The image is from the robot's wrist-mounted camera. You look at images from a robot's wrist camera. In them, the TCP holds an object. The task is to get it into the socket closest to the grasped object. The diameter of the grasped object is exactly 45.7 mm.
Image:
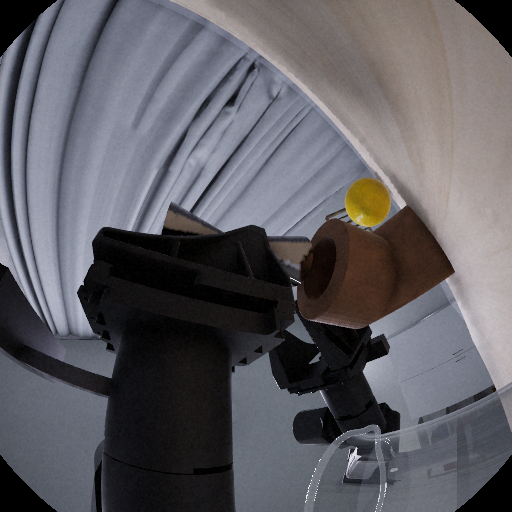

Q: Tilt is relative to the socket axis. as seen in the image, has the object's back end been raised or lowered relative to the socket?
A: it's been lowered.
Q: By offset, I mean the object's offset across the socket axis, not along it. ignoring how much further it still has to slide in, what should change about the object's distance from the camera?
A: make it closer
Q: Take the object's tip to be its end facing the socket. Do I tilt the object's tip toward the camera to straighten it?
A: Yes.
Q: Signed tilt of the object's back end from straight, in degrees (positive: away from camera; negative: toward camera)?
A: -13°
